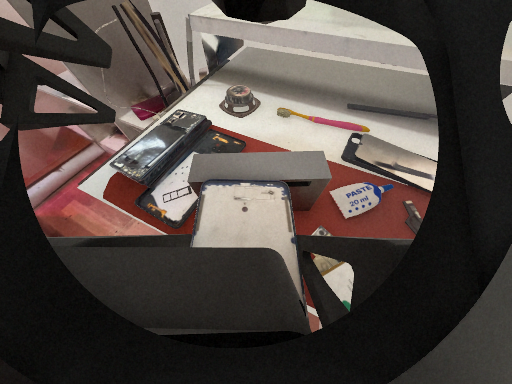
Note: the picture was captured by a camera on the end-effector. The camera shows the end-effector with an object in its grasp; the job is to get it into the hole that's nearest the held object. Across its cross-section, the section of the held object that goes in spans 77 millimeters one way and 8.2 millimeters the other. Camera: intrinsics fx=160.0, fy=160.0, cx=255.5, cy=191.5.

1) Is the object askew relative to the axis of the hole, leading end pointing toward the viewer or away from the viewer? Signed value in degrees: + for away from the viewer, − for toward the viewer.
1

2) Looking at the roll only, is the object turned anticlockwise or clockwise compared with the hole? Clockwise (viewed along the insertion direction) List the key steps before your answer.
Across its leading end, its midline runs from (207, 180) to (283, 182)
Matched to the hole, that would run from (208, 182) to (283, 180)
So it's rolled about 5° clockwise
So: clockwise

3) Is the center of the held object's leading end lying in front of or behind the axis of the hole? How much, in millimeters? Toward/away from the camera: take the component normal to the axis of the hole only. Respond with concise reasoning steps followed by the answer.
Leading end at (245, 181), hole at (272, 184)
Gap along the axis ≈ 6.3 mm
Pushed straight in, it lands at (246, 176)
Its miss has a component of 9.8 px toward the viewer
Scale that way ≈ 0.58 px/mm
Offset = 9.8 / 0.58 = 16.9 mm
So: in front, 16.9 mm

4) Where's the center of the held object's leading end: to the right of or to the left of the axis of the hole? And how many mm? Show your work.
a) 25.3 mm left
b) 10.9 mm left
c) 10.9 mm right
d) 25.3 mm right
Leading end at (245, 181), hole at (272, 184)
Gap along the axis ≈ 6.3 mm
Pushed straight in, it lands at (246, 176)
Its miss has a component of 25.8 px to the left
Scale that way ≈ 1.02 px/mm
Offset = 25.8 / 1.02 = 25.3 mm
So: a
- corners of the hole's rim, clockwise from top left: (233, 183), (312, 181), (309, 186), (234, 188)
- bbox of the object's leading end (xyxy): [207, 178, 282, 184]
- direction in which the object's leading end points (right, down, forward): [-0.02, -0.86, 0.51]
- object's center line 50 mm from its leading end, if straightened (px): (245, 236)
